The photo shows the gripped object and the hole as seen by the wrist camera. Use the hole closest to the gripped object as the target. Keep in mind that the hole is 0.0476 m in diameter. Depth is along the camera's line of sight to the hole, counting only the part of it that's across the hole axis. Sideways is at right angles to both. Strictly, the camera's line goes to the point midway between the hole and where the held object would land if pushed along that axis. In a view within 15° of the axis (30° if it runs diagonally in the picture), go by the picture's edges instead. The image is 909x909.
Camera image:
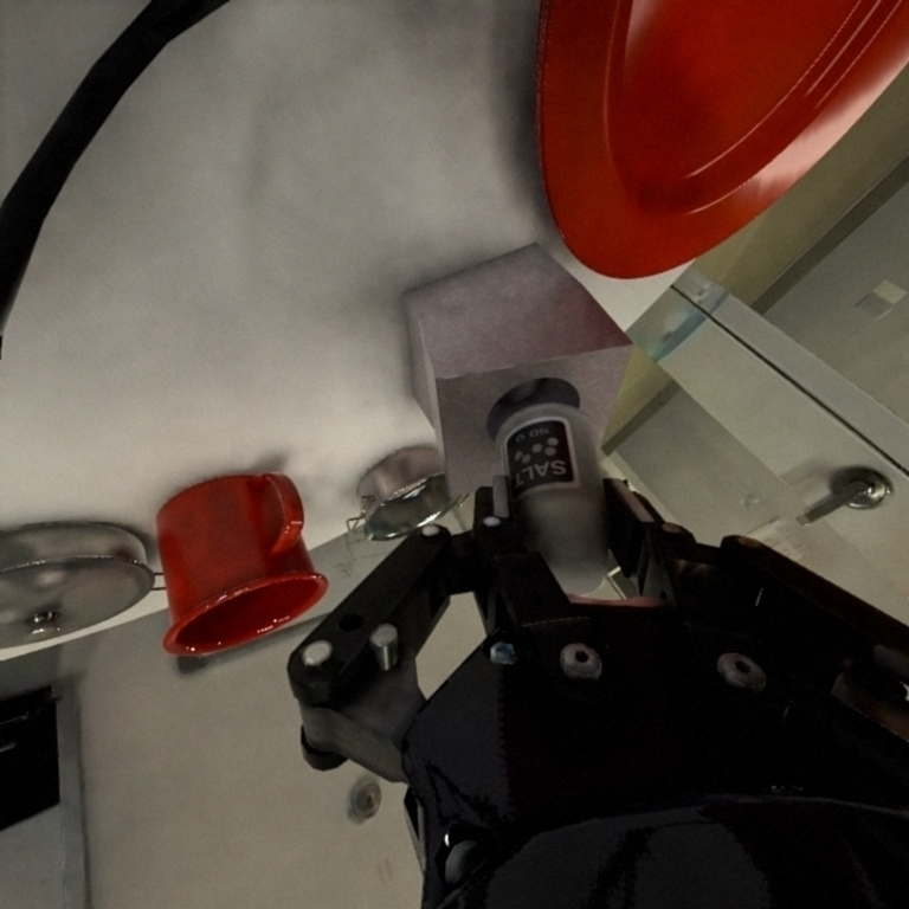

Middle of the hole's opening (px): [533, 416]
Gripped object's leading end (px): [545, 440]
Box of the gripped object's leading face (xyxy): [495, 401, 597, 473]
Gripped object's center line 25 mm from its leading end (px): [551, 481]
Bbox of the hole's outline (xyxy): [486, 377, 579, 449]
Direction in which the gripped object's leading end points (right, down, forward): [0.05, -0.72, 0.70]
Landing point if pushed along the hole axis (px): [533, 415]
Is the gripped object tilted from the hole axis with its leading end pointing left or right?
Right
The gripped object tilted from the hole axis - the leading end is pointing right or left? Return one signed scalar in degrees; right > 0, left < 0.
+12
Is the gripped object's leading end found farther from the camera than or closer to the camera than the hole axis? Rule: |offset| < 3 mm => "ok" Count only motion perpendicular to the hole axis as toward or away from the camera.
ok
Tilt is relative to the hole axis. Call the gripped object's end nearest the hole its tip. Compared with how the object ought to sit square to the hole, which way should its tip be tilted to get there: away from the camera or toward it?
Toward it
